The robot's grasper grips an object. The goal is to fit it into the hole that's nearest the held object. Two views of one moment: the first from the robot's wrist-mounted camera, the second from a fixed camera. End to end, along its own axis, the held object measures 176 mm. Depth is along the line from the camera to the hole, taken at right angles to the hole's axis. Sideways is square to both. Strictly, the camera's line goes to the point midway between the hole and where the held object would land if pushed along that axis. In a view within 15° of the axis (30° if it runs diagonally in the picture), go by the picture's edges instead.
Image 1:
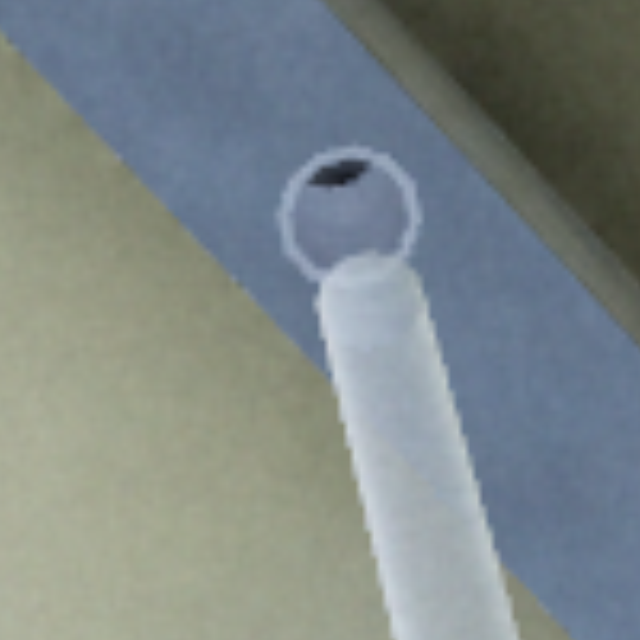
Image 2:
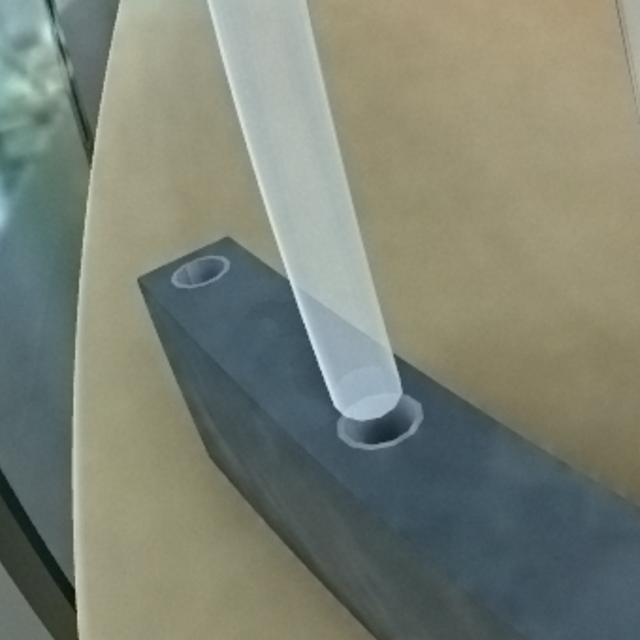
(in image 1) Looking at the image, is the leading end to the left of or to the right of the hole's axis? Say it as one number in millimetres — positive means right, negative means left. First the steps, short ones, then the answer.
Leading end at (369, 301), hole at (349, 217)
Gap along the axis ≈ 5.8 mm
Pushed straight in, it lands at (364, 277)
Its miss has a component of 18.3 px right
Scale that way ≈ 17.59 px/mm
Offset = 18.3 / 17.59 = 1.0 mm
Answer: 1.0
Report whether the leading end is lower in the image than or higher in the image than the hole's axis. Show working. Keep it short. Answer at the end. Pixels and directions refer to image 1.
Leading end at (369, 301), hole at (349, 217)
Gap along the axis ≈ 5.8 mm
Pushed straight in, it lands at (364, 277)
Its miss has a component of 59.6 px toward the bottom of the picture
Scale that way ≈ 17.56 px/mm
Offset = 59.6 / 17.56 = 3.4 mm
Answer: Lower
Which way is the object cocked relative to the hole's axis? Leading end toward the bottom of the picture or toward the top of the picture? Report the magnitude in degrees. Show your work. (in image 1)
Leading end at (369, 301)
30 mm back along its center line: (435, 558)
If it were straight, that would be at (401, 439)
The difference has a component of 122.3 px toward the bottom of the picture
At about 19.32 px/mm, that's 122.3 / 19.32 = 6.3 mm
Its tail end leans asin(6.3 / 30) = 12° that way, so its leading end points toward the top of the picture
Answer: Up, 12 deg
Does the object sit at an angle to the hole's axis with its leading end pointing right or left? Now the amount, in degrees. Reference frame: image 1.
Left, 4 deg
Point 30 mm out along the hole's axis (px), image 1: (378, 345)
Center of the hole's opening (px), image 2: (379, 420)
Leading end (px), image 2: (367, 392)
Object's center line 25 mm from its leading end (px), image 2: (293, 143)
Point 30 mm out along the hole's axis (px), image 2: (292, 104)
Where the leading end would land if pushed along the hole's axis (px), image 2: (384, 444)
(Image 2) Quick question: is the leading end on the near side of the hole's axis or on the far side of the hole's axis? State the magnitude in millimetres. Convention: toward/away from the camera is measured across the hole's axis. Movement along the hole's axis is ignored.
Near side, 3.5 mm
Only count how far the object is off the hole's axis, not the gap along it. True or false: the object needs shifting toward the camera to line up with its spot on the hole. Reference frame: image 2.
False
